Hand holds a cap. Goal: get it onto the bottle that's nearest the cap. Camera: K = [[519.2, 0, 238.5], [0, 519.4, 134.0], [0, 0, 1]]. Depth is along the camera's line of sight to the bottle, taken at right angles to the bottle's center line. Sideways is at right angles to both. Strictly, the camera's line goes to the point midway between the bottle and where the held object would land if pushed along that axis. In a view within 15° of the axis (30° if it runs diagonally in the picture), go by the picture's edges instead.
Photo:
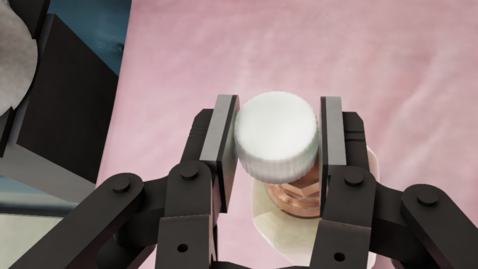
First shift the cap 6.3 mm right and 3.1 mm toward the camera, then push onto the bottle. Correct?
No. Swing the cap's top 10° left and 9° toward the camera, pivoting on its bottom. Then make that move, and push it straight on.
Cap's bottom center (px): (277, 148)
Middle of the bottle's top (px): (301, 157)
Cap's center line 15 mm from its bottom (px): (275, 125)
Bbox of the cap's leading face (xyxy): [237, 115, 318, 184]
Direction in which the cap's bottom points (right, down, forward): [0.12, 0.53, 0.84]
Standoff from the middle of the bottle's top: 10.9 mm
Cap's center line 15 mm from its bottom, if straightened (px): (270, 134)
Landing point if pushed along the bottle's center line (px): (282, 157)
